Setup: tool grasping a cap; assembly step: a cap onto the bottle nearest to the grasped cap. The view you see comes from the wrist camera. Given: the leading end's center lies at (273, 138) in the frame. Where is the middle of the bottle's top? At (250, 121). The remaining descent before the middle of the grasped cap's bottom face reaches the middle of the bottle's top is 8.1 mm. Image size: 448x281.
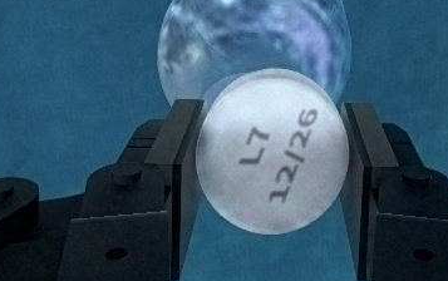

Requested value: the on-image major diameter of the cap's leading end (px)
144 px

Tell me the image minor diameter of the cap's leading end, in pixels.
138 px

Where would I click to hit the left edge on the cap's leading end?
(202, 137)

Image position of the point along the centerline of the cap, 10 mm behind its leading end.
(273, 147)

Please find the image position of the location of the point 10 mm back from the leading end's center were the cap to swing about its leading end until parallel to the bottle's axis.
(273, 163)

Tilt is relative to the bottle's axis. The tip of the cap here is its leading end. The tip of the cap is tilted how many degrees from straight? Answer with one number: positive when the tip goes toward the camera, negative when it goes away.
-22°

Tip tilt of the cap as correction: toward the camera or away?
As correction, the tip should be tilted 22° toward the camera.

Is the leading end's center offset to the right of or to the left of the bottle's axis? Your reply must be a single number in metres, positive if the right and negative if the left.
0.0056

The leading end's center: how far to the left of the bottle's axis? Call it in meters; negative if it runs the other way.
-0.0056
